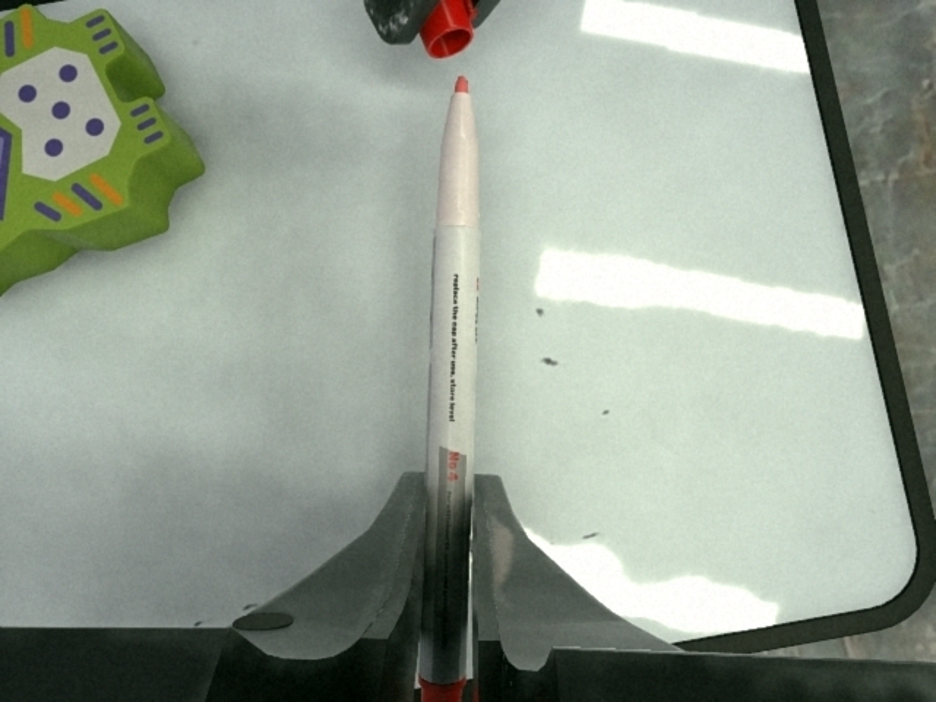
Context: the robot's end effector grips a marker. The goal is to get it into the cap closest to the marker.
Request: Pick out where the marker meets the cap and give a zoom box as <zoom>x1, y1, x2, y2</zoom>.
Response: <zoom>360, 0, 600, 240</zoom>
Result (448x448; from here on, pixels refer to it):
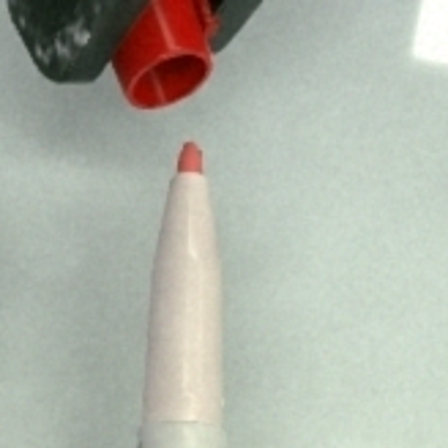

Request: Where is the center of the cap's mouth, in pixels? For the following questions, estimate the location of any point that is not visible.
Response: [169, 80]

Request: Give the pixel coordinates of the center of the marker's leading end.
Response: [191, 142]

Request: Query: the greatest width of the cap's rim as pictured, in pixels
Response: 81 px

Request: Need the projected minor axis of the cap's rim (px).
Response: 41 px

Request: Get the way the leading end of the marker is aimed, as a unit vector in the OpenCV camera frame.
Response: [0.03, -1.00, 0.01]

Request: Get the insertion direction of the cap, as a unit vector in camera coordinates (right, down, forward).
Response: [-0.35, -0.93, 0.06]

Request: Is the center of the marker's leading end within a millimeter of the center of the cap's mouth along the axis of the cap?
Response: no

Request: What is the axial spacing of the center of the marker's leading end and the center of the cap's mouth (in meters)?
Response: 0.0056 m

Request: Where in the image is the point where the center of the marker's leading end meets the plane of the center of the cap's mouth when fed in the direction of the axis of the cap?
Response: [174, 97]

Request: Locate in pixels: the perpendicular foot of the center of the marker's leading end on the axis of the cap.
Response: [187, 126]

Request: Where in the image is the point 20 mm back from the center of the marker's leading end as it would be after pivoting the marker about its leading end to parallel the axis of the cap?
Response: [253, 304]

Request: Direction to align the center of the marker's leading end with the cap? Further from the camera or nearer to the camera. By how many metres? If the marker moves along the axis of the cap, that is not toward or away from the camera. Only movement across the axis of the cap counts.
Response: nearer, 0.0039 m

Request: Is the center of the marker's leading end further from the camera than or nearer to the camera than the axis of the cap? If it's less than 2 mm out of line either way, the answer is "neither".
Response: further

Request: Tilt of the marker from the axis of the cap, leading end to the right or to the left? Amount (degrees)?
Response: right, 22.5°
